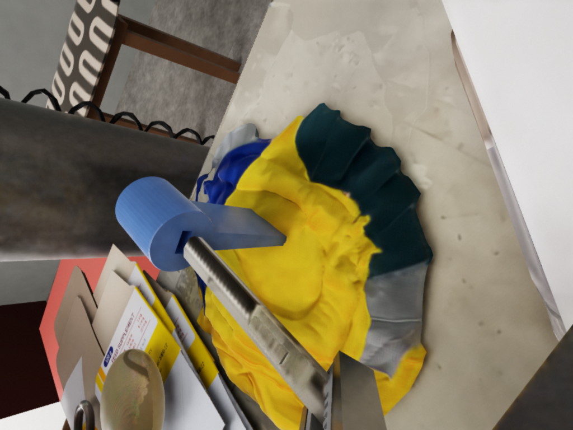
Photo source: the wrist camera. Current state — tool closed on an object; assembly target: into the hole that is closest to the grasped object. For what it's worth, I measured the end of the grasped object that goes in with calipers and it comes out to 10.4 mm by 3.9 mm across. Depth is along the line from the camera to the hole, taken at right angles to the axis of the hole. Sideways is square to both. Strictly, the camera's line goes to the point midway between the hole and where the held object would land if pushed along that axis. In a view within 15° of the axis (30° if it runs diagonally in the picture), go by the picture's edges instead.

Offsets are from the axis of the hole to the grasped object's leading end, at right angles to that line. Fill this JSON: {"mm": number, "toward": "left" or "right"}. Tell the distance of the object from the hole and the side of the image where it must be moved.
{"mm": 2, "toward": "left"}
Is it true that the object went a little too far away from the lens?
Yes
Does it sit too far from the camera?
Yes.
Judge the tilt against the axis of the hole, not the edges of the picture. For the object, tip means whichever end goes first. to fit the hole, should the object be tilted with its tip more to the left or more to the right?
left
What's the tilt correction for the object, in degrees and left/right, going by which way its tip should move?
2° left
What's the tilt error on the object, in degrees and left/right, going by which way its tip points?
2° right
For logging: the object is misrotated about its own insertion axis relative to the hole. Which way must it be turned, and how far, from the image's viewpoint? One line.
counterclockwise 8 degrees
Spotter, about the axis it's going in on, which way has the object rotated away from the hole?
Clockwise
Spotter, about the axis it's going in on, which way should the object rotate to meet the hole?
Counterclockwise
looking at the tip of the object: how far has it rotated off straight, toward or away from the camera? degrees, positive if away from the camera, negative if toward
+2°
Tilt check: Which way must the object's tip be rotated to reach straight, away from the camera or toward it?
The tip must be rotated 2° toward the camera.
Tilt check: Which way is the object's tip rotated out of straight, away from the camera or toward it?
The tip is rotated 2° away from the camera.
